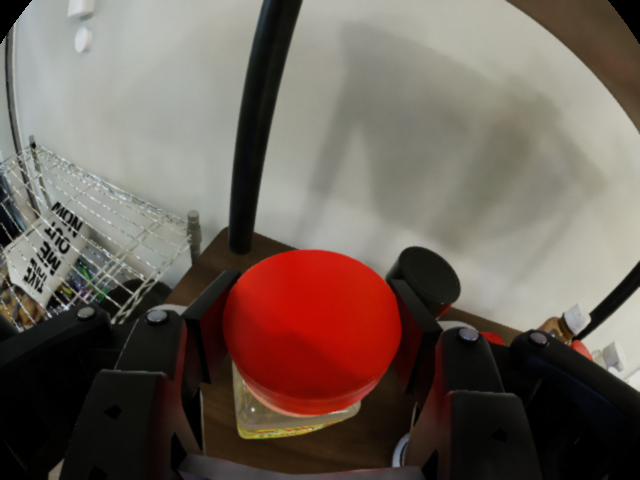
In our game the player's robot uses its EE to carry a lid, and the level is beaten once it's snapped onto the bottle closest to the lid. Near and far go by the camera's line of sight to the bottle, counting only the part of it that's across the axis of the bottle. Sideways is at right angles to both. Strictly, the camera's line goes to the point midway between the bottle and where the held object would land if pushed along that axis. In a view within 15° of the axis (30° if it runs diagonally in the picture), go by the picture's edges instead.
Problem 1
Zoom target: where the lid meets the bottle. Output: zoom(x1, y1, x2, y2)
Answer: zoom(190, 220, 430, 460)
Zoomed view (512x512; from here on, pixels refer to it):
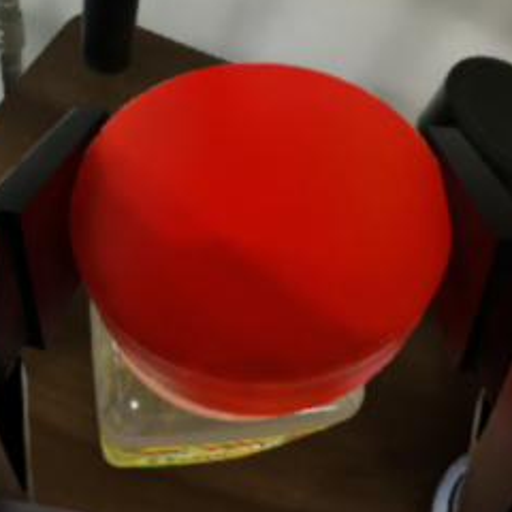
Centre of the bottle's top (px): (237, 289)
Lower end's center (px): (258, 256)
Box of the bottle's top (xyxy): [101, 177, 362, 420]
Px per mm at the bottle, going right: 5.2
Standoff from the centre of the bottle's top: 17.3 mm
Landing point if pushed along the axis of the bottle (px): (236, 292)
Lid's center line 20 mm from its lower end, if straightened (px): (294, 196)
